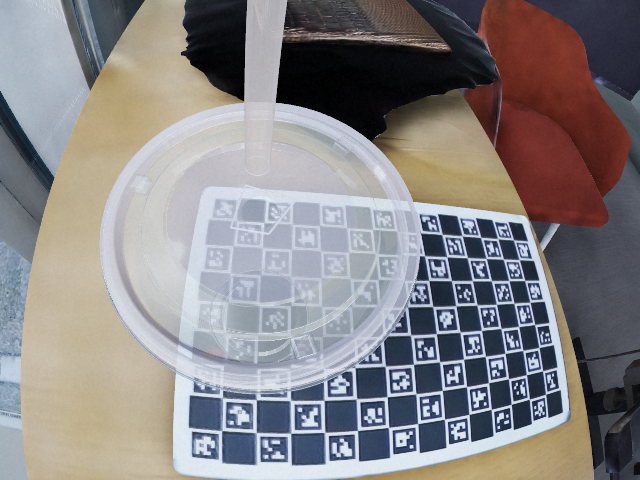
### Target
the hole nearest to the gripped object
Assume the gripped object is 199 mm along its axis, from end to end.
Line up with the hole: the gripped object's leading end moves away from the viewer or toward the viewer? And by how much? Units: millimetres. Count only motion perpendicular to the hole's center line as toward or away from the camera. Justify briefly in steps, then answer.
Lower end at [257, 165], hole at [261, 206]
Gap along the axis ≈ 22.6 mm
Pushed straight in, it lands at [258, 216]
Its miss has a component of 10.0 px toward the viewer
Scale that way ≈ 2.9 px/mm
Offset = 10.0 / 2.9 = 3.4 mm
Answer: Away, 3.4 mm
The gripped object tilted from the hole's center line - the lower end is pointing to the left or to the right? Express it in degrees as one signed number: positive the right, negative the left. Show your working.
Lower end at [257, 165]
30 mm back along its center line: [263, 52]
If it were straight, that would be at [260, 52]
The difference has a component of 2.4 px to the right
At about 6.08 px/mm, that's 2.4 / 6.08 = 0.4 mm
Its tail end leans asin(0.4 / 30) = 1° that way, so its lower end points to the left
Answer: -1
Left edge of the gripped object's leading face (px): [244, 165]
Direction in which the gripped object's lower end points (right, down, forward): [-0.17, 0.45, 0.88]
